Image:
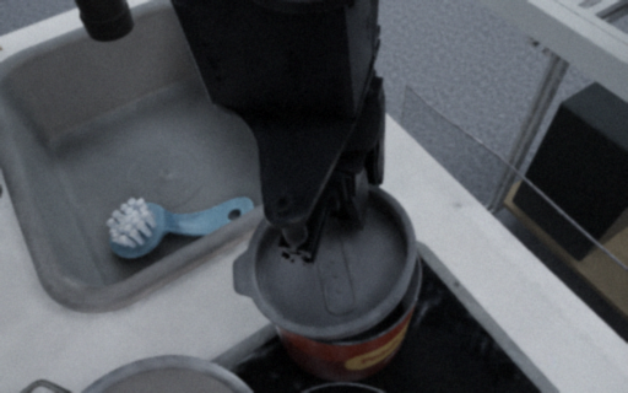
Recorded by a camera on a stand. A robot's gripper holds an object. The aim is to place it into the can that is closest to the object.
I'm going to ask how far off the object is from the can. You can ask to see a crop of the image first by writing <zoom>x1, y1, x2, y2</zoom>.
<zoom>150, 73, 470, 393</zoom>
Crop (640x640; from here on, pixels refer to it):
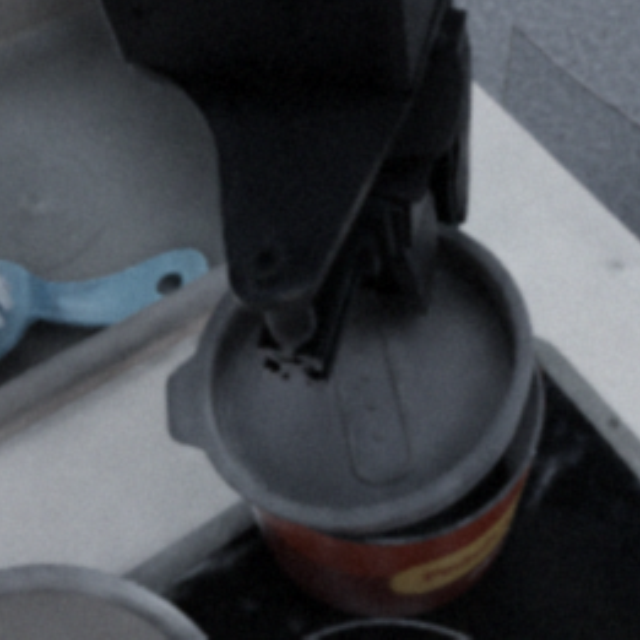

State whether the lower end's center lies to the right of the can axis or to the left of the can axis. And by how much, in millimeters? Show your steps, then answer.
Lower end at (367, 379), can at (382, 386)
Gap along the axis ≈ 8.9 mm
Pushed straight in, it lands at (368, 399)
Its miss has a component of 14.2 px left
Scale that way ≈ 4.93 px/mm
Offset = 14.2 / 4.93 = 2.9 mm
Final answer: 2.9 mm left

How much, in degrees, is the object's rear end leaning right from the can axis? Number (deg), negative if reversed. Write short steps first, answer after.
Lower end at (367, 379)
10 mm back along its center line: (354, 354)
If it were straight, that would be at (366, 354)
The difference has a component of 12.2 px left
At about 5.36 px/mm, that's 12.2 / 5.36 = 2.3 mm
Its rear end leans asin(2.3 / 10) = 13° that way, so its lower end points right
Final answer: -13

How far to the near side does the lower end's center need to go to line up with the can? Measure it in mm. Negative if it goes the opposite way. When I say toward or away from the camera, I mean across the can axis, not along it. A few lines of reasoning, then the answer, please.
Lower end at (367, 379), can at (382, 386)
Gap along the axis ≈ 8.9 mm
Pushed straight in, it lands at (368, 399)
Its miss has a component of 12.7 px to the near side
Scale that way ≈ 4.46 px/mm
Offset = 12.7 / 4.46 = 2.8 mm
Final answer: -2.8

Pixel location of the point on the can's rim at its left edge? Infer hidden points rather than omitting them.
(228, 388)

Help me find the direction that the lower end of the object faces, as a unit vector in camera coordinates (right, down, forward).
[0.27, 0.57, 0.78]

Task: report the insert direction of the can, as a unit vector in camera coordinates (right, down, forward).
[0.05, 0.57, 0.82]

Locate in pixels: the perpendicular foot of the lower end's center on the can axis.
(382, 366)
